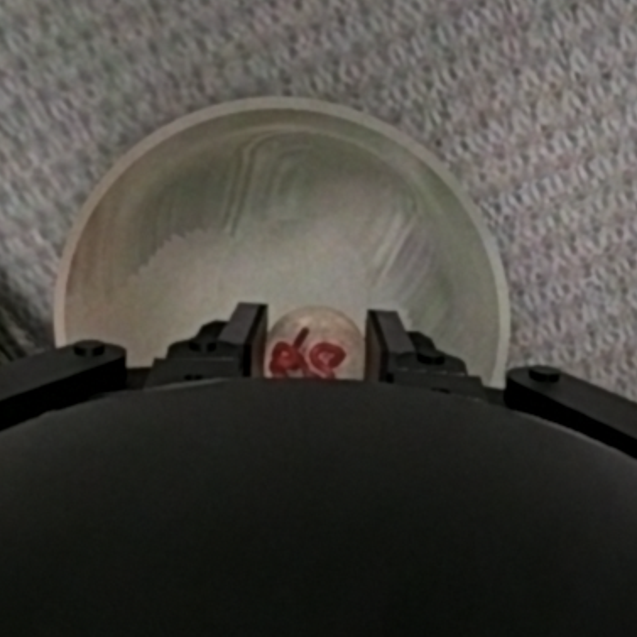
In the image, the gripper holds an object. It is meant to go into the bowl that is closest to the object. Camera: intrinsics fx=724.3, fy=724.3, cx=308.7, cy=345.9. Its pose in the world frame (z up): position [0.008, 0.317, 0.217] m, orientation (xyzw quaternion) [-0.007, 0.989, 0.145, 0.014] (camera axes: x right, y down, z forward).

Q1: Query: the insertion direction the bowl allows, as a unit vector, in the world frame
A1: [0.00, 0.00, -1.00]
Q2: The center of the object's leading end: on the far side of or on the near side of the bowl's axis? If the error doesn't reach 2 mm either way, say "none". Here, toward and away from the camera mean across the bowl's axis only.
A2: near side
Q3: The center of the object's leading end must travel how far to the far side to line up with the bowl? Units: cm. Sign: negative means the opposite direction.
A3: 0.3
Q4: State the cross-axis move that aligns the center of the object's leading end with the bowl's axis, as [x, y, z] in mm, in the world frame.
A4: [9.5, 1.3, 0.0]
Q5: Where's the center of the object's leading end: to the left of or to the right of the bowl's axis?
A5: right
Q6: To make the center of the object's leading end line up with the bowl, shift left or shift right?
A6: left
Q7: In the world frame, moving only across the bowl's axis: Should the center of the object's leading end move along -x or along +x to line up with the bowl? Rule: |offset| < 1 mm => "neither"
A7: +x
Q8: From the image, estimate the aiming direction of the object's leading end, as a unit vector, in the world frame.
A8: [0.01, -0.07, -1.00]
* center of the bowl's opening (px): (280, 336)
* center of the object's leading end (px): (314, 350)
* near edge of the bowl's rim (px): (314, 112)
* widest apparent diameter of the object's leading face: 98 px
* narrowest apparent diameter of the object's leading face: 91 px
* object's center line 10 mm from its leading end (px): (314, 365)
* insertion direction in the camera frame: [0.03, -0.29, 0.96]
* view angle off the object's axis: 21°
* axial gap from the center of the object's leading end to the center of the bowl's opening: 1.6 cm
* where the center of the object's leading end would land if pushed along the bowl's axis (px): (316, 332)
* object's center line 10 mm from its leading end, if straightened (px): (314, 362)
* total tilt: 4°
